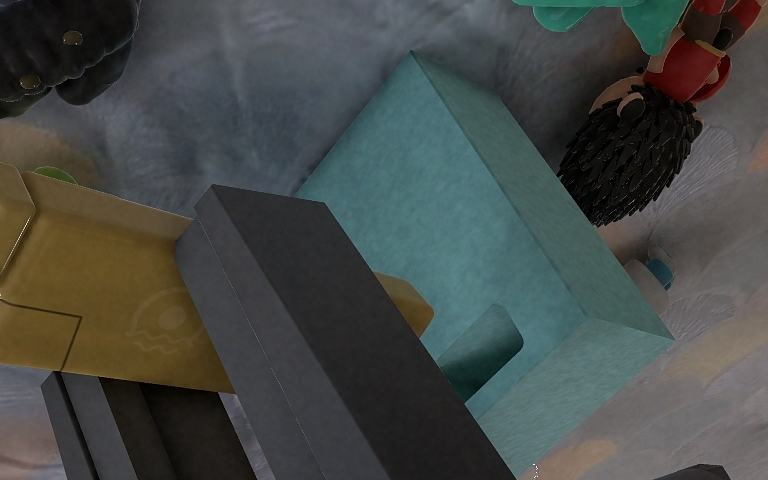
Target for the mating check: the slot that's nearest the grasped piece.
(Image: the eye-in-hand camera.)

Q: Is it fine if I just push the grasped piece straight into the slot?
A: No. Turn the grasped piece 13° clockwise, as seen from its rear end. Then push it straight in.
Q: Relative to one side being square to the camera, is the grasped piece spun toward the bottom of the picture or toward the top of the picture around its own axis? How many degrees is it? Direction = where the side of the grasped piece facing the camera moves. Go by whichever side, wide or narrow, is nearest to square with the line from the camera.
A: Down, 30°
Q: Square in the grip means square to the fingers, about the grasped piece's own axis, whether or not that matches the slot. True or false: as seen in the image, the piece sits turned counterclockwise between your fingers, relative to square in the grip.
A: True
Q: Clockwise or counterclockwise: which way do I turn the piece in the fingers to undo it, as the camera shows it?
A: clockwise
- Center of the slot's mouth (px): (471, 360)
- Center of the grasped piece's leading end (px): (390, 346)
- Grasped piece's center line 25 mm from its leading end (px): (287, 325)
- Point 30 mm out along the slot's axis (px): (363, 339)
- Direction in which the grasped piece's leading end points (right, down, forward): [0.69, 0.22, 0.69]
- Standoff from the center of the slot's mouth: 23 mm
